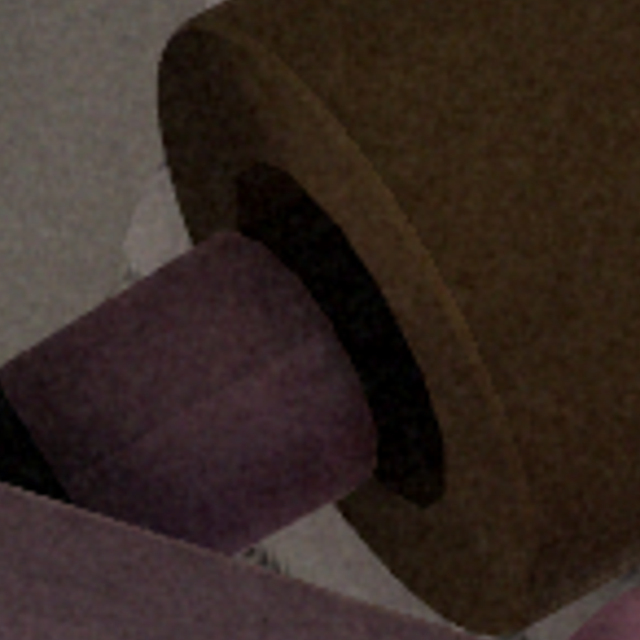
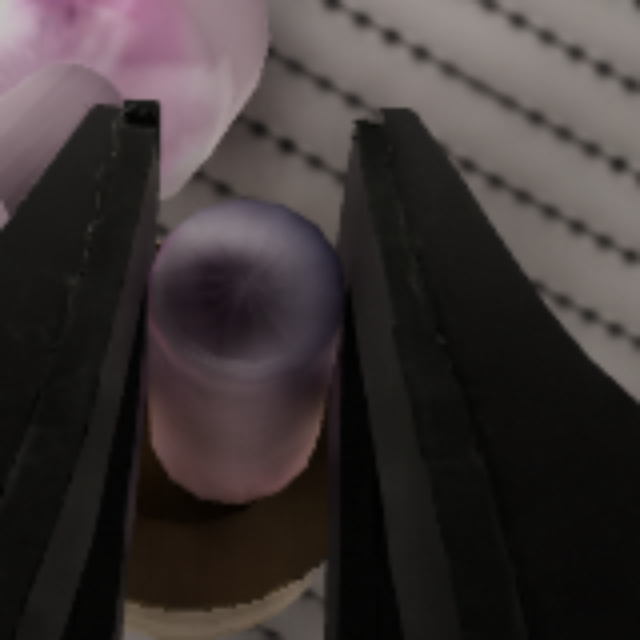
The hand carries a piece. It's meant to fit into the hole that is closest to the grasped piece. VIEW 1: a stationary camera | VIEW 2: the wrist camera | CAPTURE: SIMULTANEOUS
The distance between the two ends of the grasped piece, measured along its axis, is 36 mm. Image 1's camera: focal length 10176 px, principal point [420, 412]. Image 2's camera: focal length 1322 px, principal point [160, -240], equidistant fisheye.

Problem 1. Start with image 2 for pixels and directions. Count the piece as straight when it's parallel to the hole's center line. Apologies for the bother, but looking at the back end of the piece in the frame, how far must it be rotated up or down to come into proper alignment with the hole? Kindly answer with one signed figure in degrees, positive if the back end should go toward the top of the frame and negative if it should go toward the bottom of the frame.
-2°
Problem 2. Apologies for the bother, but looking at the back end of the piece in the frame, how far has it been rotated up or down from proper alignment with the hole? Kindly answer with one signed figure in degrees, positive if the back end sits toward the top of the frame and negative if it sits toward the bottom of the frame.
+2°
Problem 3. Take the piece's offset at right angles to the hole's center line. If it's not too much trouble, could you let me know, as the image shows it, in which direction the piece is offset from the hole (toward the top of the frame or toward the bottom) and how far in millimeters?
Toward the bottom of the frame, 1 mm
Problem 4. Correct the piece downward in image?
No
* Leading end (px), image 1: [302, 352]
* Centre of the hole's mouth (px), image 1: [339, 333]
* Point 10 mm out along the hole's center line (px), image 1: [180, 421]
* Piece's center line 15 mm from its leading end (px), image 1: [68, 488]
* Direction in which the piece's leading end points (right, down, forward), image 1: [0.82, -0.48, 0.32]
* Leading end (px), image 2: [233, 425]
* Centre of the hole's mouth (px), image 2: [188, 417]
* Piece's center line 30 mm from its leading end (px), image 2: [244, 314]
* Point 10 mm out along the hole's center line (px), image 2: [190, 389]
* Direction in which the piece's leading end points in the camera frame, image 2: [0.02, 0.70, 0.71]
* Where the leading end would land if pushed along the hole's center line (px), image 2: [233, 428]
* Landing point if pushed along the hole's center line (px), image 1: [318, 343]
